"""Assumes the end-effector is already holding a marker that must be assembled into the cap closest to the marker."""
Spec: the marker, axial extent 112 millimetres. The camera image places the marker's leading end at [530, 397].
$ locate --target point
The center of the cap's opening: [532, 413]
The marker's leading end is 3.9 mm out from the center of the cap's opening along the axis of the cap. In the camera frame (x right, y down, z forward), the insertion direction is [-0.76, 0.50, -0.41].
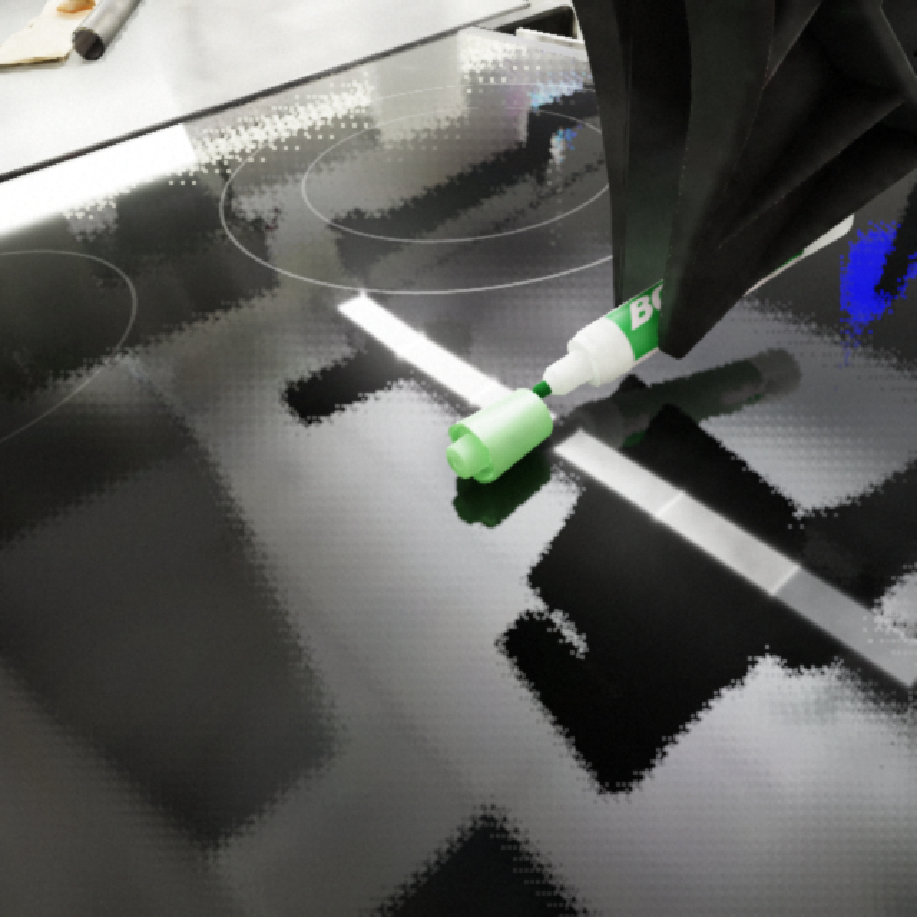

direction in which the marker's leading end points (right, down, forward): [-0.83, 0.53, -0.15]
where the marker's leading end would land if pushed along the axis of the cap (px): [520, 404]

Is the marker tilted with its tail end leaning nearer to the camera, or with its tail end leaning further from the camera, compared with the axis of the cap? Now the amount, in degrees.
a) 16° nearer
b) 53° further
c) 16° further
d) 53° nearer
a

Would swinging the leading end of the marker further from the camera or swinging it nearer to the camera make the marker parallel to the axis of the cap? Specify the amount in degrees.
16° nearer
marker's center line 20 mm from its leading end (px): [586, 361]

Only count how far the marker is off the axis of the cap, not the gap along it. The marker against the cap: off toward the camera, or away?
away
